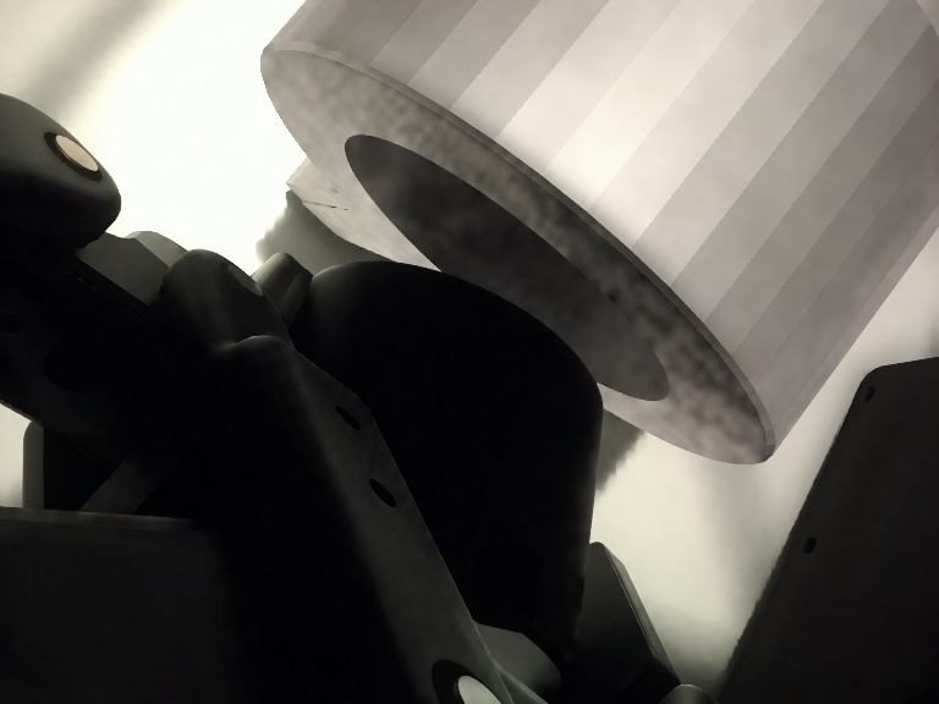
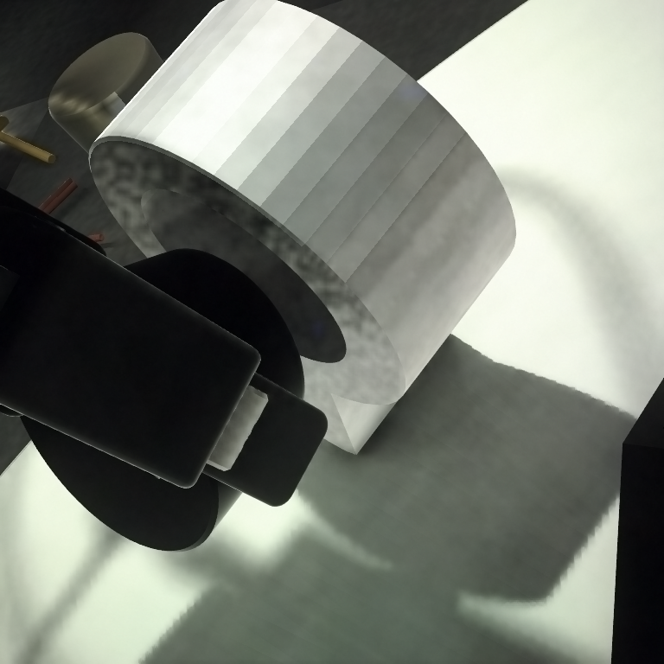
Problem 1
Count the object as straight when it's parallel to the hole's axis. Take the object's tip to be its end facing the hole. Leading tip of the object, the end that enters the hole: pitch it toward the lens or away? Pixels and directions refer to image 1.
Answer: Toward the lens
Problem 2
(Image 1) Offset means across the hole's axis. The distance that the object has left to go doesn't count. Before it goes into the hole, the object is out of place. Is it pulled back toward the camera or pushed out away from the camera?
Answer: Pushed out
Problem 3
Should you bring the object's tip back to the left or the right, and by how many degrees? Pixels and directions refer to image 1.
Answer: The right, 12°
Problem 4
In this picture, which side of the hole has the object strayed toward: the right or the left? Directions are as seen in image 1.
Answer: It has strayed toward the right.
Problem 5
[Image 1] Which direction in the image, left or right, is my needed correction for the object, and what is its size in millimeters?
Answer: Left, 2 mm
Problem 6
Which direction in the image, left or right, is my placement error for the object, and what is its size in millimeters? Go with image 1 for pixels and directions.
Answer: Right, 2 mm
